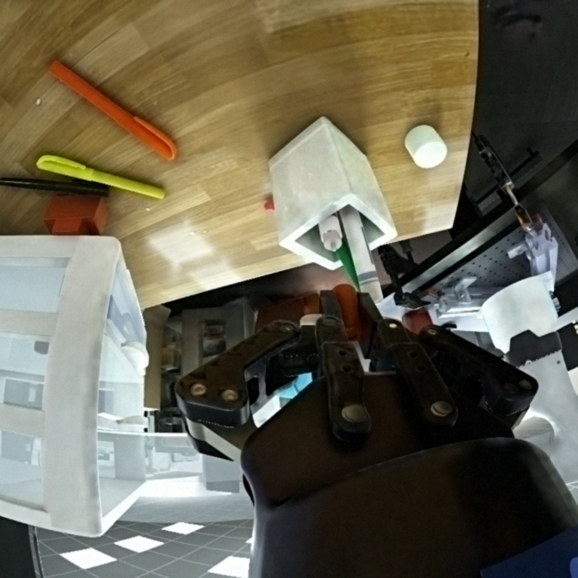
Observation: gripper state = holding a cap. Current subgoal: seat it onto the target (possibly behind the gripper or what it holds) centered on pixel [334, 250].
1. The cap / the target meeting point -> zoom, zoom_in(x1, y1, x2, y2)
zoom_in(260, 210, 400, 350)
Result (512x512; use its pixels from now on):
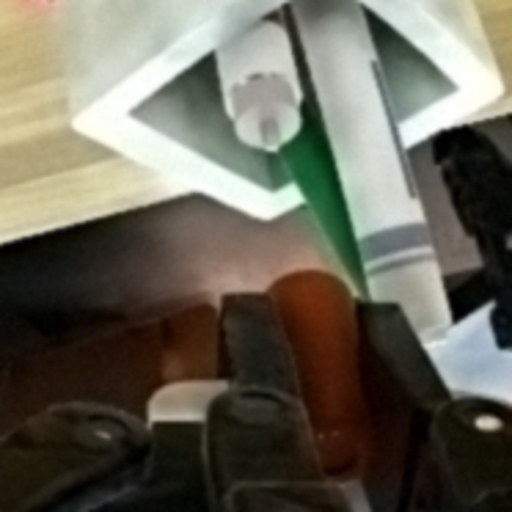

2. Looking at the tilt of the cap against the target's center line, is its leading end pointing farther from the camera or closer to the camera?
farther

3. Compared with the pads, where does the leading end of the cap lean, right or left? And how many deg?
0°
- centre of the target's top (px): (273, 148)
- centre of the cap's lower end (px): (305, 307)
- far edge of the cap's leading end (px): (312, 343)
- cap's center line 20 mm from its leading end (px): (320, 392)
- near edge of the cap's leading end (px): (298, 269)
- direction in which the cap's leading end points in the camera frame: [0.03, -0.62, 0.78]

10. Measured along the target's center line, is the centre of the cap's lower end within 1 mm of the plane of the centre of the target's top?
no
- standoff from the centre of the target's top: 31.6 mm
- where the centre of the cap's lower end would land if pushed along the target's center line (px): (270, 147)
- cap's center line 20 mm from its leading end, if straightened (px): (329, 422)
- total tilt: 26°
